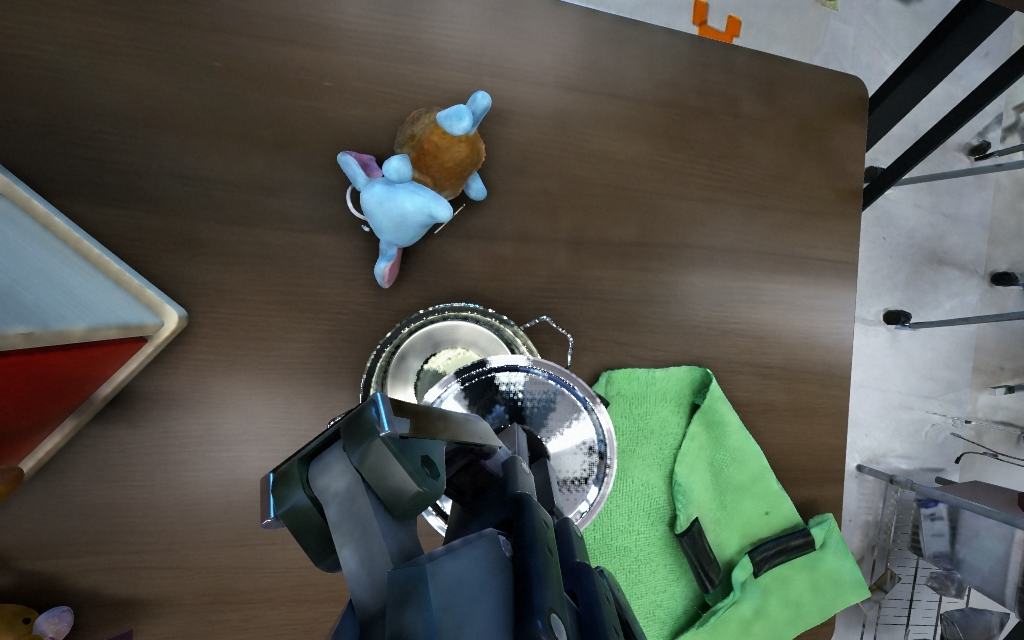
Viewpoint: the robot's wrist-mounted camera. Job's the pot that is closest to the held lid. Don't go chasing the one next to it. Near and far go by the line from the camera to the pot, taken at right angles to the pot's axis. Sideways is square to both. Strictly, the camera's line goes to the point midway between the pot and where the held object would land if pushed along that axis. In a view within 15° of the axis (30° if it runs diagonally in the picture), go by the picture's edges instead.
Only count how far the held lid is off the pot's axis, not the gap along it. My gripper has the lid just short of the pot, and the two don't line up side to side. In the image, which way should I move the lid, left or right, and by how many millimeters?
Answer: Left, 9.5 mm

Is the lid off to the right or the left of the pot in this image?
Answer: The right

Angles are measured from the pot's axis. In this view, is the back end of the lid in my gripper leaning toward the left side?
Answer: Yes

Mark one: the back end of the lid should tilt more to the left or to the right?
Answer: right

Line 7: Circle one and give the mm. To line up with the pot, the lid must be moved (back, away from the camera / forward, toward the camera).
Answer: Forward, toward the camera, 29.9 mm
